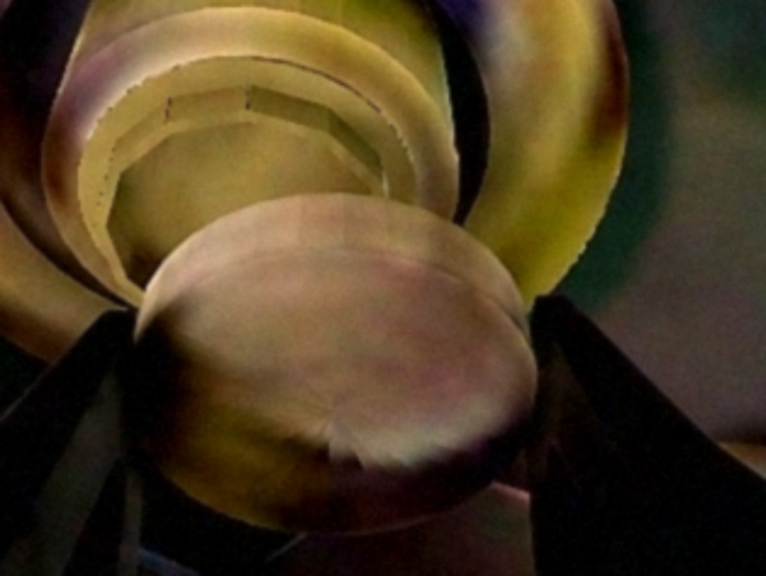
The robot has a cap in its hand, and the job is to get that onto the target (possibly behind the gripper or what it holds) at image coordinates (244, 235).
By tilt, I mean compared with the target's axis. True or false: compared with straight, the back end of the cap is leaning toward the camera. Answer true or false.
true
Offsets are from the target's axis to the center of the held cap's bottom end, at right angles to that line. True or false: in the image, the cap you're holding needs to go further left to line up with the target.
True
